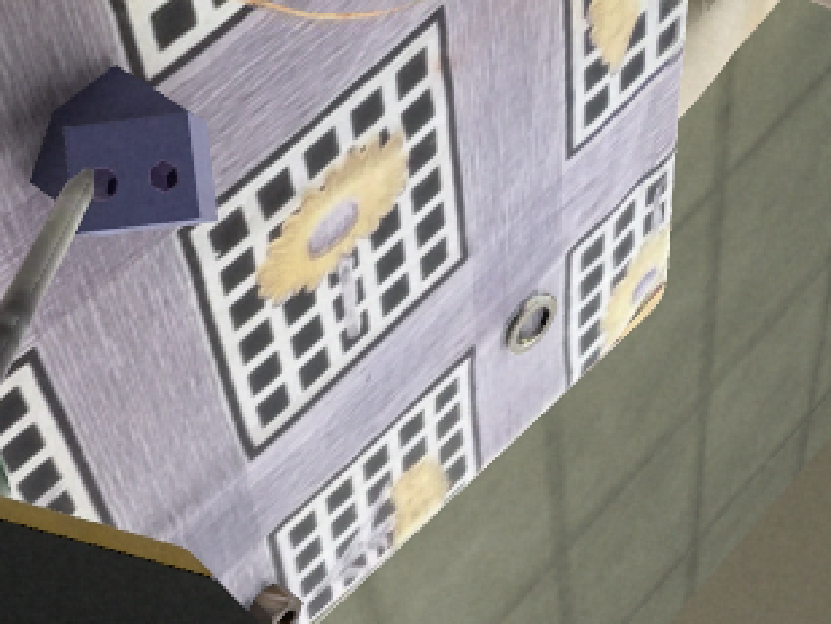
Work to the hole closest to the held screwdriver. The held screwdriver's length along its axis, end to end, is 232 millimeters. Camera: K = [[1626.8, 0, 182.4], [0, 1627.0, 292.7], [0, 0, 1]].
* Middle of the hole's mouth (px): (101, 184)
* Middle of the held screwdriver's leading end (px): (87, 173)
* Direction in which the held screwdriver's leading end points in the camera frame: [0.07, -0.32, 0.95]

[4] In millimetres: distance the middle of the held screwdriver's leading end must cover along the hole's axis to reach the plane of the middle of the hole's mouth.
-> Can't tell exactly from nearly end-on: about 0 to 40 mm. A side view would help.
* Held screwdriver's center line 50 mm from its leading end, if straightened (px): (35, 161)
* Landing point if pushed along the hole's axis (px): (110, 178)

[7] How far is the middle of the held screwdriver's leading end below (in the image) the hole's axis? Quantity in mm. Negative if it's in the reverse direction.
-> -1.3

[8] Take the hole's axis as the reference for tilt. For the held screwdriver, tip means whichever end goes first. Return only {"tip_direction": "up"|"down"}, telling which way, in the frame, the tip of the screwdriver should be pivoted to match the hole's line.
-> {"tip_direction": "down"}

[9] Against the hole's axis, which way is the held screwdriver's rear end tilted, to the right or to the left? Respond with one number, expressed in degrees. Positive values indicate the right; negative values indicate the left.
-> 4
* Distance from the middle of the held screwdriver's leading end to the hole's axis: 2.5 mm
